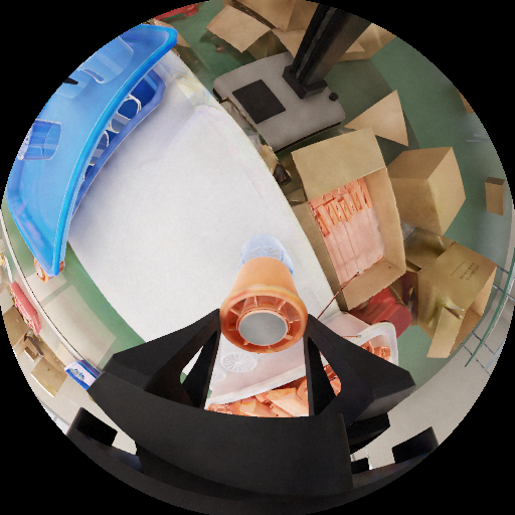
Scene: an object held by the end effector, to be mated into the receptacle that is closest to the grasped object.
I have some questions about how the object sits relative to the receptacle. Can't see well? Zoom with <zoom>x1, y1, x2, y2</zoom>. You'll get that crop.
<zoom>200, 230, 330, 360</zoom>
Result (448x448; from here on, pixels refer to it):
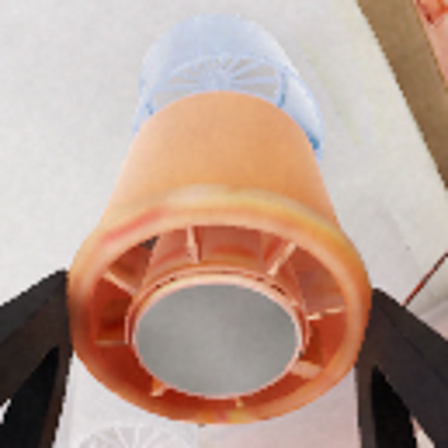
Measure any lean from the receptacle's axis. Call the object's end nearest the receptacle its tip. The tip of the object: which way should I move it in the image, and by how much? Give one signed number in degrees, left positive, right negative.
6°
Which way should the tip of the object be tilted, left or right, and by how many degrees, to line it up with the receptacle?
Left, 6 degrees
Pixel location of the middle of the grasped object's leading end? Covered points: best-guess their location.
(221, 179)
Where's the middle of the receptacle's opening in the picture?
(229, 146)
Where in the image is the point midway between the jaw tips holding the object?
(218, 308)
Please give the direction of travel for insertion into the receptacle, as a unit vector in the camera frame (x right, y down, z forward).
[-0.05, -0.35, 0.93]
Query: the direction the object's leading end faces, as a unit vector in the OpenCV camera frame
[0.04, -0.38, 0.93]
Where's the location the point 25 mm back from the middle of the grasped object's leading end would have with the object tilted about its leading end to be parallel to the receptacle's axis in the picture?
(230, 233)
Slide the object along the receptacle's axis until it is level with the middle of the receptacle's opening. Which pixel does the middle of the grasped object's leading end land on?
(215, 146)
